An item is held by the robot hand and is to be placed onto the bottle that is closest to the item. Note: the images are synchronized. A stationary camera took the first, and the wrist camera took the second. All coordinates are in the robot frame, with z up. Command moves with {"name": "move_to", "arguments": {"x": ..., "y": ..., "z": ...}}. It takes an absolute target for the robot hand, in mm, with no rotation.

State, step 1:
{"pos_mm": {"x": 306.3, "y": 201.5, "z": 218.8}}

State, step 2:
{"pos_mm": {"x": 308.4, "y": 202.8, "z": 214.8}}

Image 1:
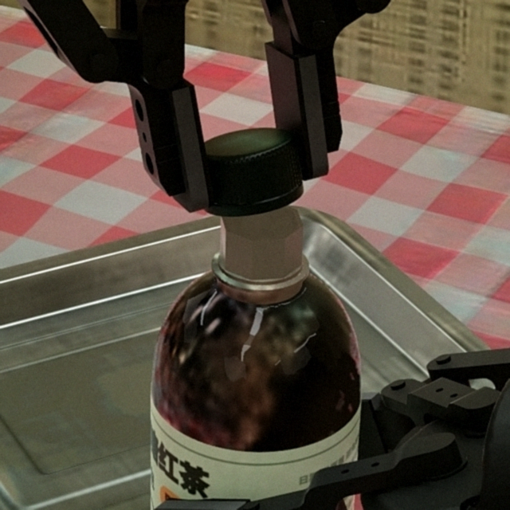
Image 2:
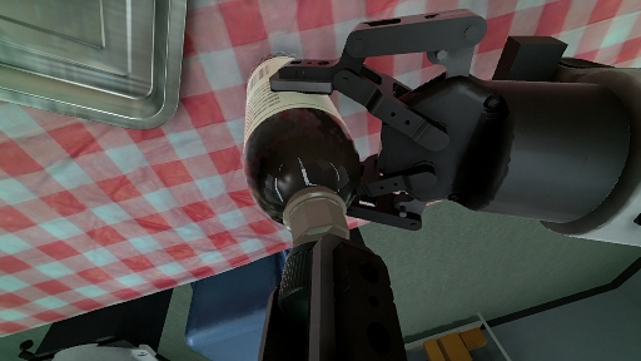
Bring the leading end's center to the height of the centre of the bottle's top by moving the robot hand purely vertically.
{"name": "move_to", "arguments": {"x": 308.4, "y": 202.8, "z": 207.0}}
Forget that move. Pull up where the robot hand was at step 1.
{"x": 306.3, "y": 201.5, "z": 218.8}
